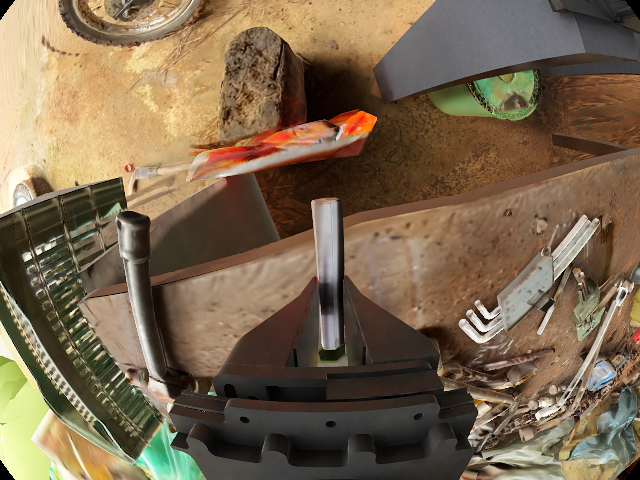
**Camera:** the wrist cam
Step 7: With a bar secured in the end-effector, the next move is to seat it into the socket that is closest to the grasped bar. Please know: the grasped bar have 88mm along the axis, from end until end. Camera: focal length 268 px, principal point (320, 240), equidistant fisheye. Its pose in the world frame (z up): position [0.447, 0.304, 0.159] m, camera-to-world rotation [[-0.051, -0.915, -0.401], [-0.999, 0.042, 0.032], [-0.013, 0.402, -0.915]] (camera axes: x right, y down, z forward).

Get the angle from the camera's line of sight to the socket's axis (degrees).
42
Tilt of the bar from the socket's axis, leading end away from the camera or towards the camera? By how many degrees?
3° towards
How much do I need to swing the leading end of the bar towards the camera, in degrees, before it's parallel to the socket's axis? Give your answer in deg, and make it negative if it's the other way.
-3
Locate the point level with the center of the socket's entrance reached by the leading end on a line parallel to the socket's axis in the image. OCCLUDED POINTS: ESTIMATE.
(333, 348)
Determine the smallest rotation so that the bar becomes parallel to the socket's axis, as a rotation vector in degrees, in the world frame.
[0, -3, 0]
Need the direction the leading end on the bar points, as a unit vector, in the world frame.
[-1.00, -0.01, 0.05]
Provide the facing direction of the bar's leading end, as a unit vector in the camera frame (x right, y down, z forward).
[0.06, 0.93, 0.35]
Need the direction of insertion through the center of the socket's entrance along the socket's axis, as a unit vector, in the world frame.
[-1.00, 0.00, 0.00]
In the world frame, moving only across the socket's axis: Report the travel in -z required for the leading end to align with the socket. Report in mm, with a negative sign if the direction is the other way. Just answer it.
-3.4
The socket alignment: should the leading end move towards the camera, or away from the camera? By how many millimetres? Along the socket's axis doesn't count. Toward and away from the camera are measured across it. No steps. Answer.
3.4 mm towards
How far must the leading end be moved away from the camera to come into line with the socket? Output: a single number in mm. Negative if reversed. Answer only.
-3.4
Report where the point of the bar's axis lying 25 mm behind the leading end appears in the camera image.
(331, 312)
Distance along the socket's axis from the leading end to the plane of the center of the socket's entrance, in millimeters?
2.8 mm
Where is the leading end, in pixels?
(333, 344)
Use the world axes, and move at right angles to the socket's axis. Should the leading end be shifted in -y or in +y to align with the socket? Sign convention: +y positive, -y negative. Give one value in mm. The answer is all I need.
0.1
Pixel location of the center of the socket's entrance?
(333, 352)
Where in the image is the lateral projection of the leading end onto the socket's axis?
(332, 349)
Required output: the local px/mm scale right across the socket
1.7
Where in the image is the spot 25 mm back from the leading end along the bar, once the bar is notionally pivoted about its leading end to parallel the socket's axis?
(332, 314)
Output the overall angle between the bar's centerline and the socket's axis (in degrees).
3
